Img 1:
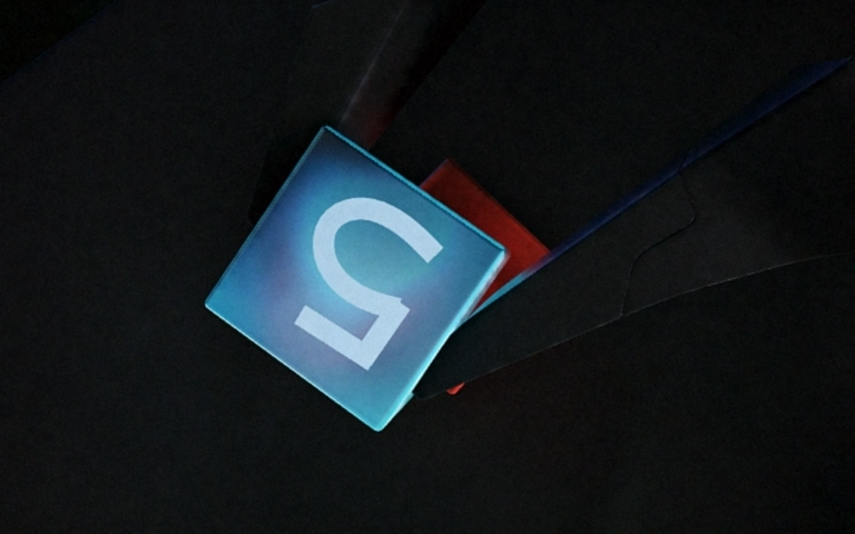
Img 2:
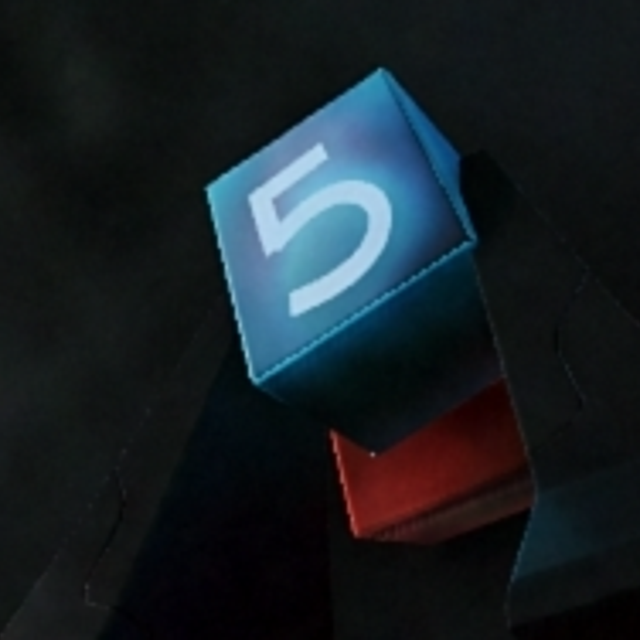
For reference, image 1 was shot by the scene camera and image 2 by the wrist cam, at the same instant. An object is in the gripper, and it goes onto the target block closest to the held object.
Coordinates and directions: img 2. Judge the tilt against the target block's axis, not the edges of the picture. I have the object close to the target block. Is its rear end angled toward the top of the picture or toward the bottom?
Top
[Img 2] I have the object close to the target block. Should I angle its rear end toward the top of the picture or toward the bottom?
Bottom
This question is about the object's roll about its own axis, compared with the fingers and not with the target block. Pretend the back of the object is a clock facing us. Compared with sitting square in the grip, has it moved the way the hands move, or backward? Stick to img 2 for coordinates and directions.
It has moved backward, 11°.
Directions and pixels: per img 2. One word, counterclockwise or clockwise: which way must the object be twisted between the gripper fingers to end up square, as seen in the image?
clockwise
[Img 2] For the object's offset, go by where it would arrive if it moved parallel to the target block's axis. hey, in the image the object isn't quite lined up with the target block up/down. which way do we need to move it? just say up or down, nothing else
down
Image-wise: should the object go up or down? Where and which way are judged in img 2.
Down
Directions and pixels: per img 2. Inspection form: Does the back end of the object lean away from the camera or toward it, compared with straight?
The back end leans 9° away from the camera.
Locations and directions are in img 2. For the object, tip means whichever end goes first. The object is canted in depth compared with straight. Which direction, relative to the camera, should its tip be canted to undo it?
Away from the camera
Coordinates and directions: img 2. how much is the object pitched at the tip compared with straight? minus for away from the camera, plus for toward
+9°
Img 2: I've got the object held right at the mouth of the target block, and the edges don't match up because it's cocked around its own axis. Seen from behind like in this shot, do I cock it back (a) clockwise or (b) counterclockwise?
a
